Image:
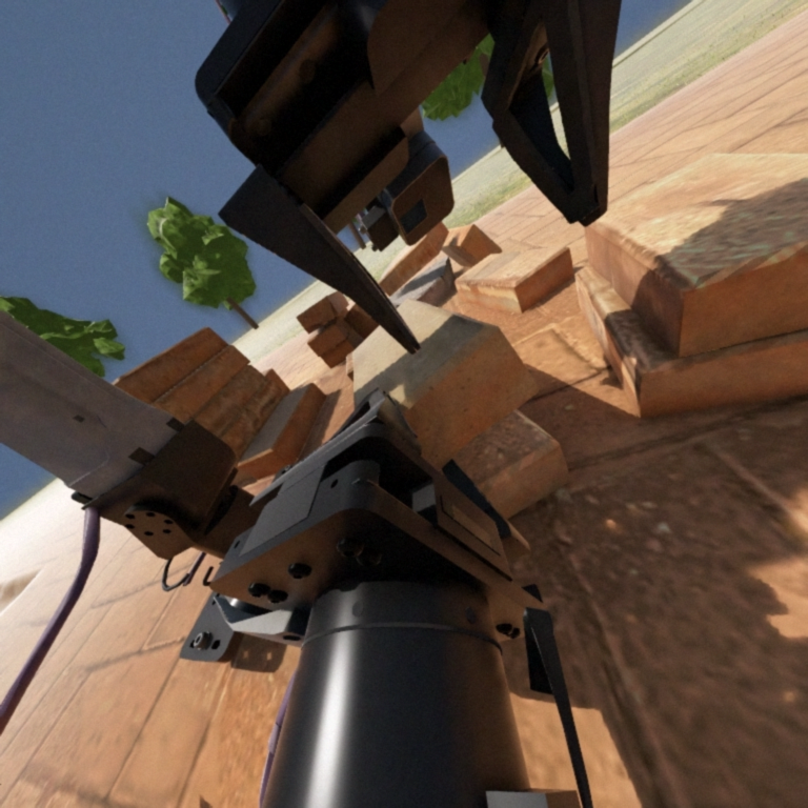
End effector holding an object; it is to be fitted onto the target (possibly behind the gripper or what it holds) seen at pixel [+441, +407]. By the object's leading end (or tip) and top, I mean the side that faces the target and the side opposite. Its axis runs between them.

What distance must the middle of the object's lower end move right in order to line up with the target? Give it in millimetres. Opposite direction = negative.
-0.6

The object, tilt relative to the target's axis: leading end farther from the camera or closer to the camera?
closer

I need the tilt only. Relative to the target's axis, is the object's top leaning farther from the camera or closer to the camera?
farther

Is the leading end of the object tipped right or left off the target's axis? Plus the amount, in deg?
right, 9°

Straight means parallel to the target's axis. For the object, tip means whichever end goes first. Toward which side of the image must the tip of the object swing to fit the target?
Left

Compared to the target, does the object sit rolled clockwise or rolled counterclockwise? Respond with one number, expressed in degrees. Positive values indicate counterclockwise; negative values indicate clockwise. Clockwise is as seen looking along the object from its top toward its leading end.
-1

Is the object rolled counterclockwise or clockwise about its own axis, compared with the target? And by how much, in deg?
clockwise, 1°

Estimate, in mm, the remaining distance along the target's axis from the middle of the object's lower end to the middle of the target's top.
33.4 mm

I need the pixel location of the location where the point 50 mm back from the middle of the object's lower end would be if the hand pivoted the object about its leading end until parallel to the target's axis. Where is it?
(398, 339)

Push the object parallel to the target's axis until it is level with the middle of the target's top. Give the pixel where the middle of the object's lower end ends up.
(442, 407)
